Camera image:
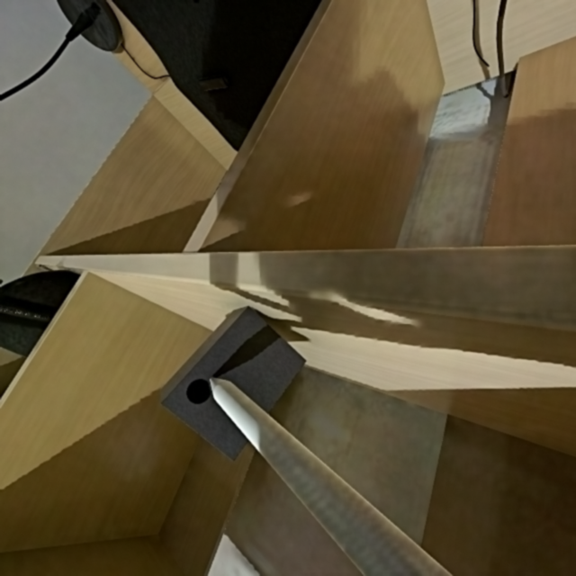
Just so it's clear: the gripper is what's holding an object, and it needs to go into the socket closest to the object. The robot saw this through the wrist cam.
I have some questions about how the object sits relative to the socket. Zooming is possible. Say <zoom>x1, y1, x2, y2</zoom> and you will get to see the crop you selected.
<zoom>160, 320, 260, 420</zoom>
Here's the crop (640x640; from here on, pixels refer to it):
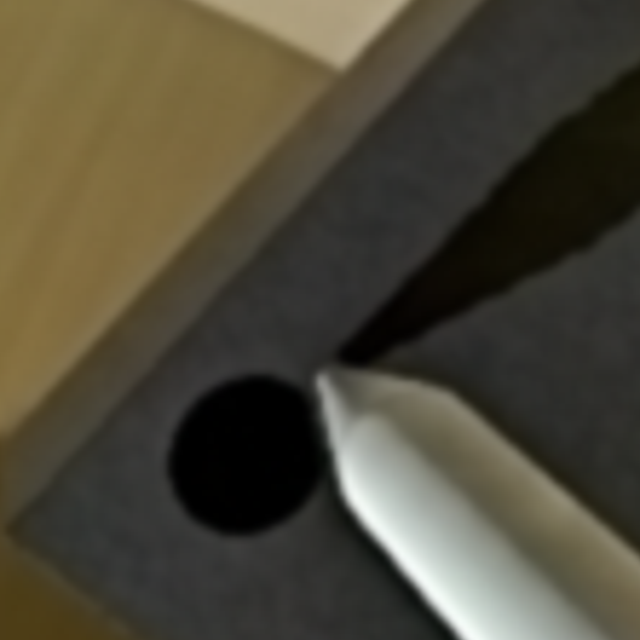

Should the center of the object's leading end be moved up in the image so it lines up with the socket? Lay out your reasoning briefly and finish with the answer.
Leading end at (329, 375), socket at (249, 455)
Gap along the axis ≈ 1.0 mm
Pushed straight in, it lands at (326, 373)
Its miss has a component of 76.7 px up in the image
Scale that way ≈ 14.85 px/mm
Offset = 76.7 / 14.85 = 5.2 mm
So: No

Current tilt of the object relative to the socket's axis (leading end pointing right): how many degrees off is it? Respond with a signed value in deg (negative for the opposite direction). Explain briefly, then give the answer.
Leading end at (329, 375)
30 mm back along its center line: (486, 534)
If it were straight, that would be at (414, 456)
The difference has a component of 77.1 px right
At about 17.87 px/mm, that's 77.1 / 17.87 = 4.3 mm
Its tail end leans asin(4.3 / 30) = 8° that way, so its leading end points left
So: -8

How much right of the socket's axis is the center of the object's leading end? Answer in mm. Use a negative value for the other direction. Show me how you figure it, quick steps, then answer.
Leading end at (329, 375), socket at (249, 455)
Gap along the axis ≈ 1.0 mm
Pushed straight in, it lands at (326, 373)
Its miss has a component of 74.1 px right
Scale that way ≈ 14.76 px/mm
Offset = 74.1 / 14.76 = 5.0 mm
So: +5.0

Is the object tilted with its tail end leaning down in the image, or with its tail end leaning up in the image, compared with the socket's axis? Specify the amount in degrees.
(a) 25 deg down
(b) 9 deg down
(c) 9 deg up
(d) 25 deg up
b

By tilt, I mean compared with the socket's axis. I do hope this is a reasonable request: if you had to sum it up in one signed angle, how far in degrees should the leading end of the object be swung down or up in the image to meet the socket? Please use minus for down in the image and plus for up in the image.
-9°
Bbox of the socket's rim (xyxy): [168, 375, 327, 536]
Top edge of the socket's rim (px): (253, 375)
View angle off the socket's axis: 13 deg
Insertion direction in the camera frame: [-0.40, 0.14, 0.91]
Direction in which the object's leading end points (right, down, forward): [-0.52, -0.03, 0.85]
